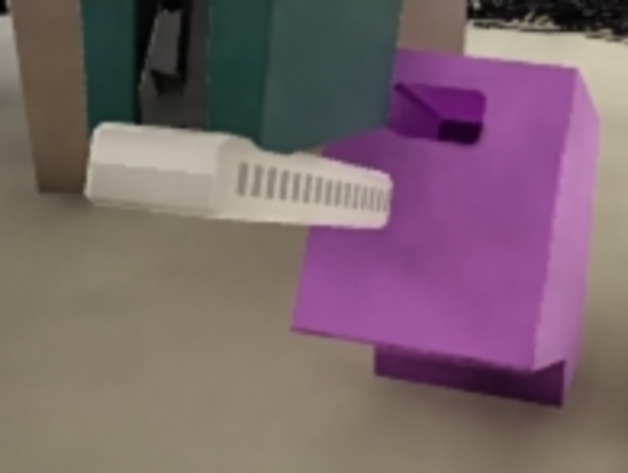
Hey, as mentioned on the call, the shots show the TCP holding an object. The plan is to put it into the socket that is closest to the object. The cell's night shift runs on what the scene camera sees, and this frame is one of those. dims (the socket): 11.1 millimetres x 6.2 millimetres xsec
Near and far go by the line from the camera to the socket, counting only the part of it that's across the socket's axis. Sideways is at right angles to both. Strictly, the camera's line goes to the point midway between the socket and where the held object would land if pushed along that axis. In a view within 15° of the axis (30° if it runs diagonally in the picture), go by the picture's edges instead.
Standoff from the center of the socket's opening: 7.7 mm
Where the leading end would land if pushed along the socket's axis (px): (370, 206)

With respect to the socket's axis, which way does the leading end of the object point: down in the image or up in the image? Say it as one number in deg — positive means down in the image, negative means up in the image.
-4
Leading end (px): (344, 197)
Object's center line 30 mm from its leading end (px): (173, 171)

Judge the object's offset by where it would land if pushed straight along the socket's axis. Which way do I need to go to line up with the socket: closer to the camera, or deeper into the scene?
Closer to the camera.

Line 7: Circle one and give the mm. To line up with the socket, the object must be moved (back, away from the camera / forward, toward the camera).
Forward, toward the camera, 1.3 mm
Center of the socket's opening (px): (435, 113)
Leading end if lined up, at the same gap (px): (414, 96)
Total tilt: 4°
